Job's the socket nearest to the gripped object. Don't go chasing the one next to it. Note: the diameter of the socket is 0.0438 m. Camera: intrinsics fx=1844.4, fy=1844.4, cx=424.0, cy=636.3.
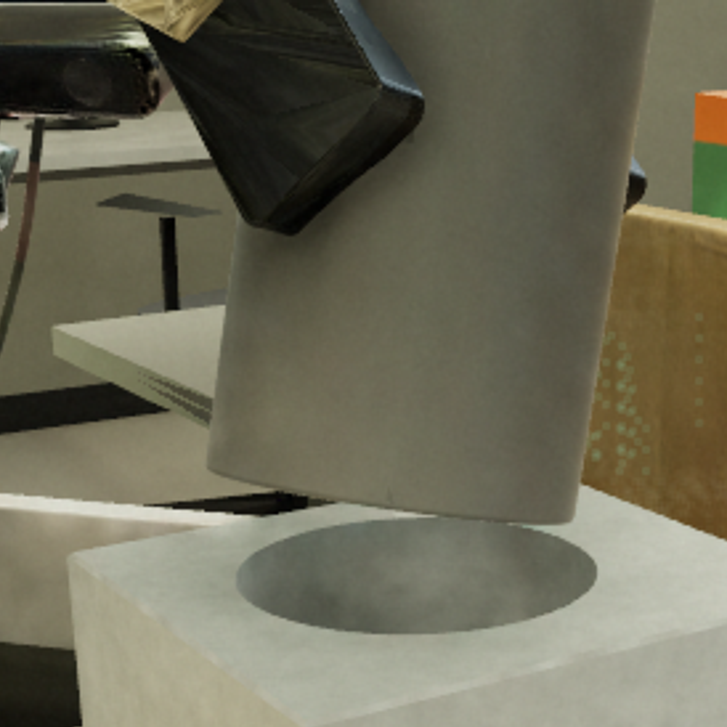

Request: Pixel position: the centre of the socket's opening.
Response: (416, 570)

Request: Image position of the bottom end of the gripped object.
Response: (389, 495)

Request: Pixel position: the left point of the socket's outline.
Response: (235, 575)

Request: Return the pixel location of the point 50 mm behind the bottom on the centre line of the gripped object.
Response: (453, 52)

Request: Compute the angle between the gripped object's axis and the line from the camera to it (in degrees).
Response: 86°

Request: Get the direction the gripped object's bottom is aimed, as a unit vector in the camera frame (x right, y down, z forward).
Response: [-0.15, 0.98, 0.15]

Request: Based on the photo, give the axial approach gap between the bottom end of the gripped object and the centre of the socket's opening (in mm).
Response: 11.4 mm

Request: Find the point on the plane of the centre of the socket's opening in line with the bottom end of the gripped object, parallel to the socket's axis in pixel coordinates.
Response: (392, 588)

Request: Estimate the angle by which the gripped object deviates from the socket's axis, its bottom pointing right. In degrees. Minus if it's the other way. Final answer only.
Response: -10

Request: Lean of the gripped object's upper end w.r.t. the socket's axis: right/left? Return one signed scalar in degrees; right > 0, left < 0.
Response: 10

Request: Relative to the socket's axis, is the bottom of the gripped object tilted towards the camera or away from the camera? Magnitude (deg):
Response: towards, 12°

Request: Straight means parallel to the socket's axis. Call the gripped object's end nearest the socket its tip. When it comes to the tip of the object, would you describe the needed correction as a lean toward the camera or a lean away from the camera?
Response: Away

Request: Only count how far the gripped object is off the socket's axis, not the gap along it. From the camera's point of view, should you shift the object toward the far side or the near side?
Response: The far side

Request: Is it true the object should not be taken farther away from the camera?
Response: No

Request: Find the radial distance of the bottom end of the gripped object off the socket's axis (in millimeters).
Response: 6.8 mm
